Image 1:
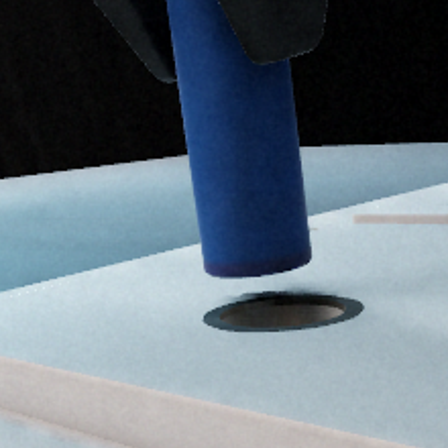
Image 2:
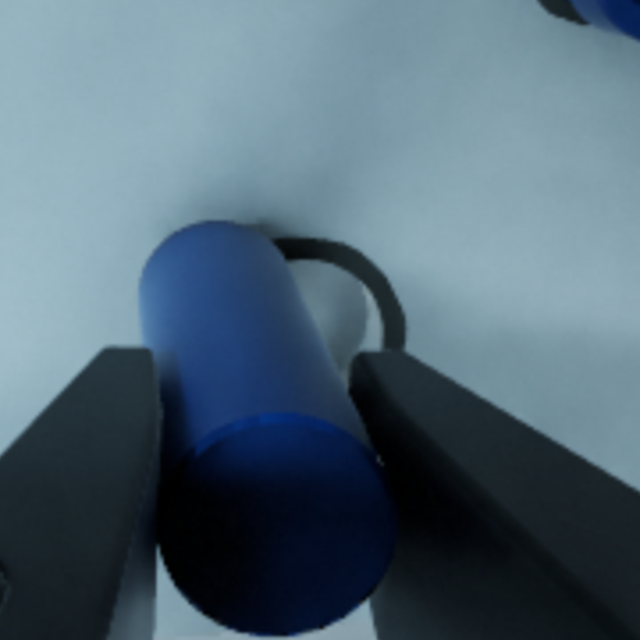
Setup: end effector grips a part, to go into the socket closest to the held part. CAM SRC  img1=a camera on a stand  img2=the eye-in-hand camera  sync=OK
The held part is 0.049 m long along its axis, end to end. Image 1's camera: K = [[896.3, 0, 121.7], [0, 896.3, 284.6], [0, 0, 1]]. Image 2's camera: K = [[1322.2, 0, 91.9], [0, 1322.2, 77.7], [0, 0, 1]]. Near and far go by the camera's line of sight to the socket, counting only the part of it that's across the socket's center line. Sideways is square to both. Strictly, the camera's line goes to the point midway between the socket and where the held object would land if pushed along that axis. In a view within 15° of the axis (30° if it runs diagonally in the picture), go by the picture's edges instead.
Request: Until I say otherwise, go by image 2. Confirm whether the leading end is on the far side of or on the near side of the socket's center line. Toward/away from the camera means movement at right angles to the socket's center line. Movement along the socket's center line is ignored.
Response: Near side
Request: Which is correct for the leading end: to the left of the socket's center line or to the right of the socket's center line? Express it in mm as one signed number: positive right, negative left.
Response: -6
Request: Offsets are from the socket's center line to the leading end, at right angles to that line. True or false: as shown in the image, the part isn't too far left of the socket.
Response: False
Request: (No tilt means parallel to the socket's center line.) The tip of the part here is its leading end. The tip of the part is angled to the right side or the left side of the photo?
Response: It is angled to the right side.
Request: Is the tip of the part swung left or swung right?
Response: It's swung right.
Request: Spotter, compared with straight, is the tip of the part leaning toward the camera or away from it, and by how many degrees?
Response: Toward the camera, 2°
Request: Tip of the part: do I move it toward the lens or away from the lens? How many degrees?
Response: Away from the lens, 2°
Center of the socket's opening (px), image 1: (281, 312)
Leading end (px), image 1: (258, 266)
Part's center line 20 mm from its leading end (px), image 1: (241, 132)
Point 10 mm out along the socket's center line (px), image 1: (276, 240)
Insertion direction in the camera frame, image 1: [0.11, 0.98, 0.18]
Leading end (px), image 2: (215, 294)
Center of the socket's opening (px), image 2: (304, 338)
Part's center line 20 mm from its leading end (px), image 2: (235, 366)
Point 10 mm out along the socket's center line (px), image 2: (321, 369)
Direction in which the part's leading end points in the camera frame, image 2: [0.01, -0.15, 0.99]
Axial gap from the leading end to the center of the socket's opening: 5 mm
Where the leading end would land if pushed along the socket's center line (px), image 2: (211, 282)
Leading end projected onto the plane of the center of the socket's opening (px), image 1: (260, 296)
